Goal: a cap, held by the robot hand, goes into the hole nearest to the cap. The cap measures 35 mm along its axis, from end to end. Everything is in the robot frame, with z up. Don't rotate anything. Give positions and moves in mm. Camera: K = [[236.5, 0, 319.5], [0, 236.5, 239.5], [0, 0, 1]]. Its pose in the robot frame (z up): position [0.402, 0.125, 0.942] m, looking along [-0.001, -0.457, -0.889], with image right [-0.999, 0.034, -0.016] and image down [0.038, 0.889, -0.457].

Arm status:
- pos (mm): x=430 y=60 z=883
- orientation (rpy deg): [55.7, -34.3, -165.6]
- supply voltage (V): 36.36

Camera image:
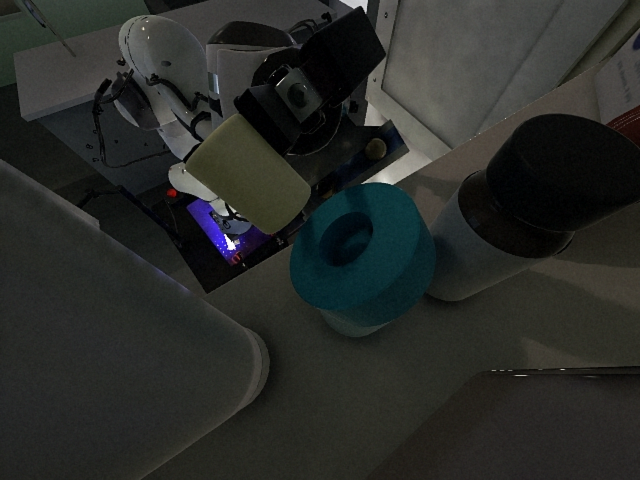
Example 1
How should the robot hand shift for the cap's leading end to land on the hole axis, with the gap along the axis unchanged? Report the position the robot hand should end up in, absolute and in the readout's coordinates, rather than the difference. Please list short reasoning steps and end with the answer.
Now at x=430 y=60 z=883
Move by x=-8 y=-1 z=5
x: 430 - 8 = 422
y: 60 - 1 = 59
z: 883 + 5 = 888
Answer: x=422 y=59 z=888

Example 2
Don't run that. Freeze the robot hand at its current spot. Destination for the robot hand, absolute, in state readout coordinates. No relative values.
x=430 y=60 z=883
